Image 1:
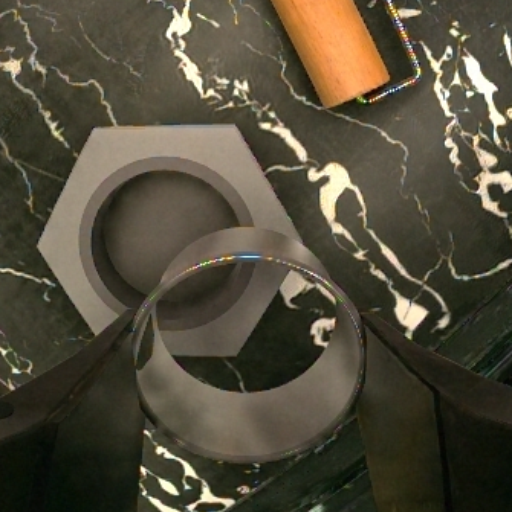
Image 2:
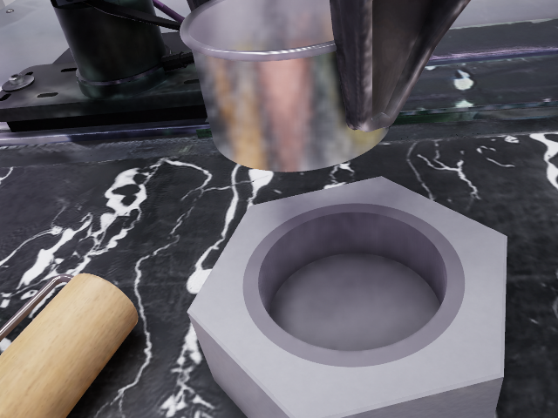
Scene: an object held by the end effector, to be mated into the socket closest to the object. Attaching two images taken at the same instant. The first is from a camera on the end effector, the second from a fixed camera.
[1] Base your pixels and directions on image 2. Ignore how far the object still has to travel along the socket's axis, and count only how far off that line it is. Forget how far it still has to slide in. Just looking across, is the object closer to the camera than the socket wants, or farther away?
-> farther away
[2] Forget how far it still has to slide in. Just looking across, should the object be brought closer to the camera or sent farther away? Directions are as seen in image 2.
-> closer
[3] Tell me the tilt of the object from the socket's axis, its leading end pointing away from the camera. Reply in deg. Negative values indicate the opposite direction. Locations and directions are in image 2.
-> 0
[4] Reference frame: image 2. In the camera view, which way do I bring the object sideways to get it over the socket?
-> To the right
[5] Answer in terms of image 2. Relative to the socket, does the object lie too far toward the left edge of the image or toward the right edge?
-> It lies too far toward the left edge.
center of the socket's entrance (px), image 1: (165, 247)
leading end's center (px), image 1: (246, 316)
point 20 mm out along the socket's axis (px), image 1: (157, 262)
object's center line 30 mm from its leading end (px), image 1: (247, 361)
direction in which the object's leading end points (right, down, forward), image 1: [-0.03, -0.21, 0.98]
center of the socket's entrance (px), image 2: (349, 271)
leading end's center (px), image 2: (300, 120)
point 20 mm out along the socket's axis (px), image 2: (346, 225)
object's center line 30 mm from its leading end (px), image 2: (290, 26)
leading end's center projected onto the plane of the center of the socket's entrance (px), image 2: (312, 214)
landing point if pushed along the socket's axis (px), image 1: (244, 277)
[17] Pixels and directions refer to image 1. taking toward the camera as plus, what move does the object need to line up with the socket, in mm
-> +4.8 mm
